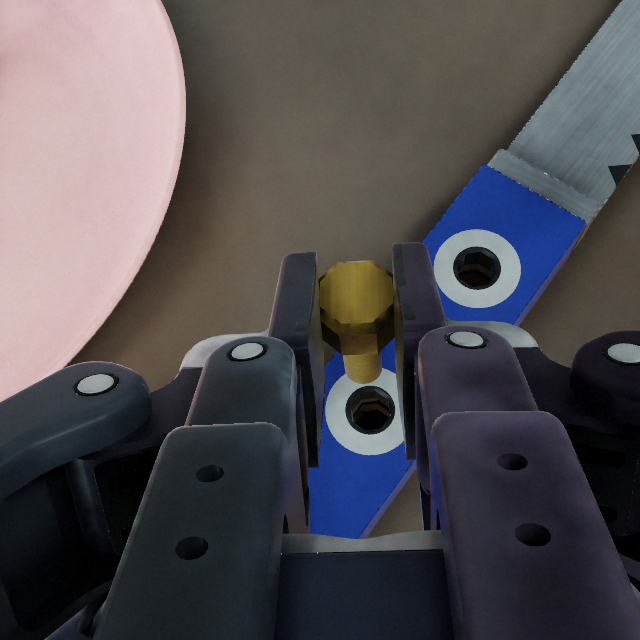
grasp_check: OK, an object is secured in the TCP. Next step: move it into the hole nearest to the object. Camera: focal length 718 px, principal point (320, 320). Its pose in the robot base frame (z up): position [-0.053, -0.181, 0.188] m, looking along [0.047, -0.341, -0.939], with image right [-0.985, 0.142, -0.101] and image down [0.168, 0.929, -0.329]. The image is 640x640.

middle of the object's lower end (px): (363, 371)
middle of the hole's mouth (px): (369, 409)
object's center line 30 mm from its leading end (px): (356, 294)
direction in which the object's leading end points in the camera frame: [0.10, 0.52, 0.85]
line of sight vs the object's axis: 28°
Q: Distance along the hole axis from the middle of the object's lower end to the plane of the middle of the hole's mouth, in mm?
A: Unclear from nearly end-on: about 9 to 27 mm. A look from the side would settle it.
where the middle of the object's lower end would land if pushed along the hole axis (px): (366, 388)
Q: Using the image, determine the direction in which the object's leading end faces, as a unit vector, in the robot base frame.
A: [0.03, 0.21, -0.98]
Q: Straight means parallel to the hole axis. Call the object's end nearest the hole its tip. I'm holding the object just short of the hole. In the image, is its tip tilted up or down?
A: Down
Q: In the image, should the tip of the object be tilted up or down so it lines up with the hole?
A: up
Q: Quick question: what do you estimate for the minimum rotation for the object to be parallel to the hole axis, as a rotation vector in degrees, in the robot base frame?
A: [-12, 2, 0]
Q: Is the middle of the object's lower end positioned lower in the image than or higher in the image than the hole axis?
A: higher
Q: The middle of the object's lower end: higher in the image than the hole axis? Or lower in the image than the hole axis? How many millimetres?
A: higher, 5.1 mm
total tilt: 12°
